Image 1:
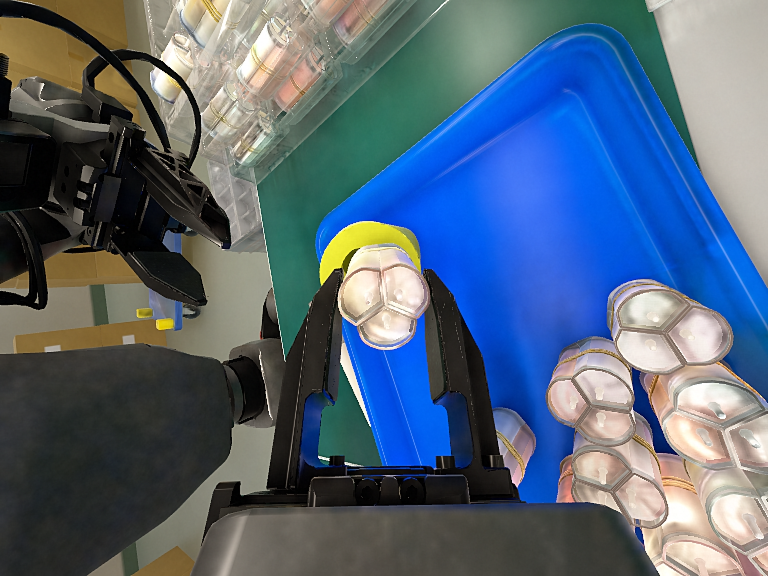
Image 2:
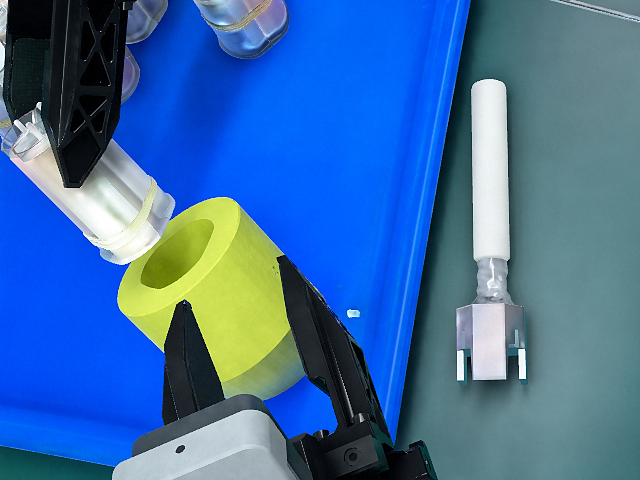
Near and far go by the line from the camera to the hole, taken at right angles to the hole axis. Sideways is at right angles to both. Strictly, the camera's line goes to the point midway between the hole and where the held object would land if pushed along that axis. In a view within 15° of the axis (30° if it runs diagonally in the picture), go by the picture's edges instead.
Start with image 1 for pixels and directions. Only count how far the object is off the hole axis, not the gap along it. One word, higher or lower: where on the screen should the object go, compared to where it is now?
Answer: lower
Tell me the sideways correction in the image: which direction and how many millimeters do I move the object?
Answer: Left, 4.9 mm
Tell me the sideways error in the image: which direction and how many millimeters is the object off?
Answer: Right, 4.9 mm
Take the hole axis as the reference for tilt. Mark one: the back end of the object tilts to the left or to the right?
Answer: left
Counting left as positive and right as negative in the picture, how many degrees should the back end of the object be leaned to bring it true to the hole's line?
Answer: -4°
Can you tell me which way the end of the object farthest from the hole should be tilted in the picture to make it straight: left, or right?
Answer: Right
